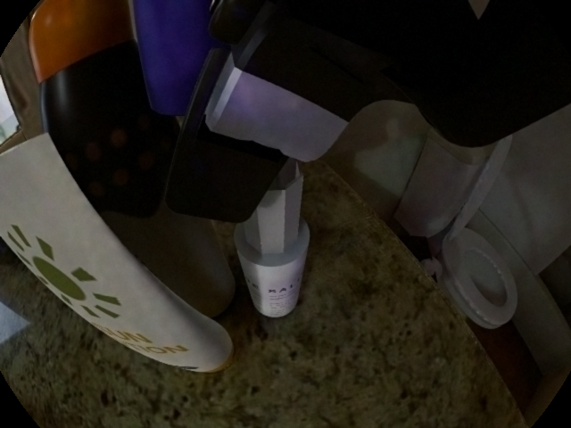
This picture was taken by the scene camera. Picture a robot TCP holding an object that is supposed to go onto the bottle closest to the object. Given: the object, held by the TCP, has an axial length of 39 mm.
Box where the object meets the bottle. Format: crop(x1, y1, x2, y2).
crop(130, 0, 430, 300)
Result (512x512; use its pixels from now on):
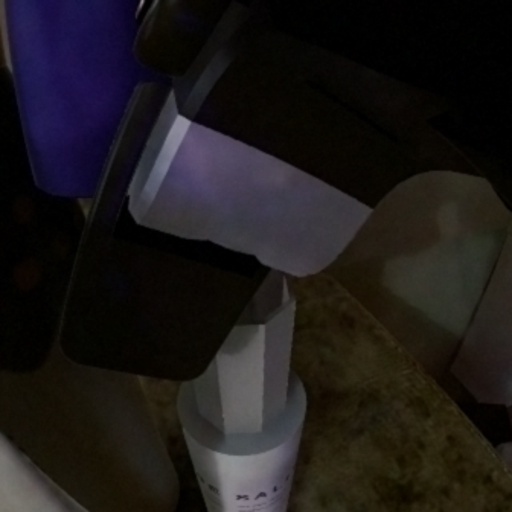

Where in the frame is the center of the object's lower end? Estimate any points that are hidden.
(148, 150)

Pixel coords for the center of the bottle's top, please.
(236, 287)

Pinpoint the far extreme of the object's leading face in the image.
(155, 125)

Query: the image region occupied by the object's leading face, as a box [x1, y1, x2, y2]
[36, 123, 265, 199]

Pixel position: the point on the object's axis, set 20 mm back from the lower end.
(137, 22)

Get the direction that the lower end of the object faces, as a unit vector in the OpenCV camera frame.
[-0.03, 0.65, 0.76]

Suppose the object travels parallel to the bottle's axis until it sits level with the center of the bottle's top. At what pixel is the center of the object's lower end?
(171, 299)

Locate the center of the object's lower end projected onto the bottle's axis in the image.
(232, 140)

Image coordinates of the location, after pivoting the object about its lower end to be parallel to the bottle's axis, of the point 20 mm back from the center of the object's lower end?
(136, 23)

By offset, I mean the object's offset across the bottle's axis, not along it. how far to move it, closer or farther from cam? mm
farther, 1.4 mm

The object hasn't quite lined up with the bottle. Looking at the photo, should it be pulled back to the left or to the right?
It should be pulled back to the right.

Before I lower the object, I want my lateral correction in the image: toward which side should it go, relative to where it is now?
The right.
